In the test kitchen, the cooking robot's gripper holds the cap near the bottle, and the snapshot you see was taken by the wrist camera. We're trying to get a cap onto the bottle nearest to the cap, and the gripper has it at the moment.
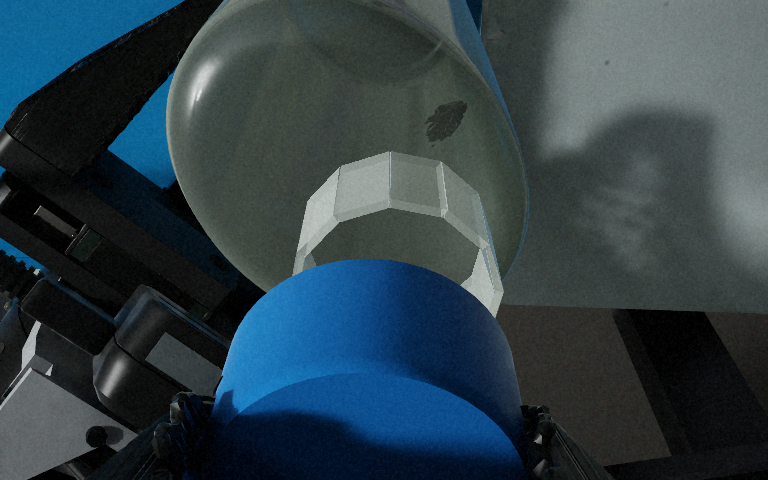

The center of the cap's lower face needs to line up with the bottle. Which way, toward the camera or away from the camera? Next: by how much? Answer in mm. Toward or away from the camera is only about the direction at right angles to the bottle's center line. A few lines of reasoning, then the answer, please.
Leading end at (370, 384), bottle at (395, 296)
Gap along the axis ≈ 18.9 mm
Pushed straight on, it lands at (373, 306)
Its miss has a component of 10.6 px away from the camera
Scale that way ≈ 5.57 px/mm
Offset = 10.6 / 5.57 = 1.9 mm
=> toward, 1.9 mm
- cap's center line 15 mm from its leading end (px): (366, 464)
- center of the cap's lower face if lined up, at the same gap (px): (396, 373)
